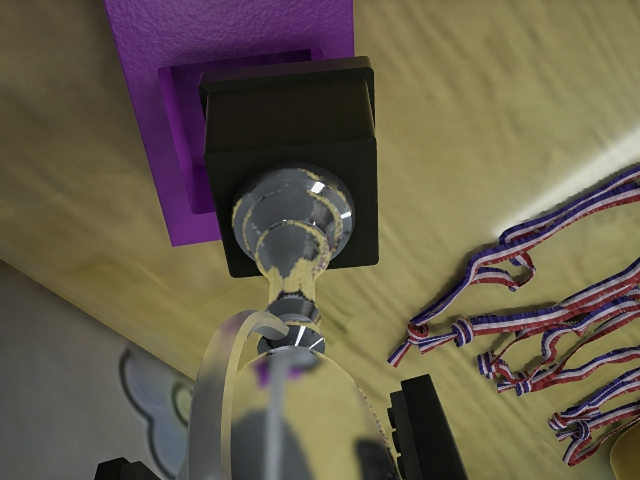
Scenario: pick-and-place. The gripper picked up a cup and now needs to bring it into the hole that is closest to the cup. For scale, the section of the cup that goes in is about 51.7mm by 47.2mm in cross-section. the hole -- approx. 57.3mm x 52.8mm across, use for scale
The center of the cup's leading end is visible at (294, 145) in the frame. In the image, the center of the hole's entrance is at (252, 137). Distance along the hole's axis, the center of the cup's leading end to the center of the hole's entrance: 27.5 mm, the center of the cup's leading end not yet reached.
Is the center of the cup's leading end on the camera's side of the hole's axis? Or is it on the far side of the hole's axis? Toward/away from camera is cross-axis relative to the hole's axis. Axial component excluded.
Camera's side
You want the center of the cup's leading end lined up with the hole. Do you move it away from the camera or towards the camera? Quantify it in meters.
Away, 0.0099 m
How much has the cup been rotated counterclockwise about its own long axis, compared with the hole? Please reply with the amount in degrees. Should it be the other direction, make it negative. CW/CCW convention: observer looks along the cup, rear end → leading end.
0.4
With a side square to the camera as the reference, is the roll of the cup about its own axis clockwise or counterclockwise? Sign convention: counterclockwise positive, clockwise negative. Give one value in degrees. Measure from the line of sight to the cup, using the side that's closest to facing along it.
3.3
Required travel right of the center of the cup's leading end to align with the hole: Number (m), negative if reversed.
-0.0128
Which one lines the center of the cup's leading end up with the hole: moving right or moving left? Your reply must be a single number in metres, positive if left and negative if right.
0.0128
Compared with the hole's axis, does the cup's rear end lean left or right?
Left
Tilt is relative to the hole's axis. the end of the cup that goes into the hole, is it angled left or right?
right
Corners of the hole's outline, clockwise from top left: (155, 67), (322, 47), (332, 195), (192, 215)
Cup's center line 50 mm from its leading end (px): (299, 252)
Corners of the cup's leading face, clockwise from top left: (199, 71), (370, 55), (374, 207), (230, 220)
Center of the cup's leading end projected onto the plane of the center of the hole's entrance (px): (284, 104)
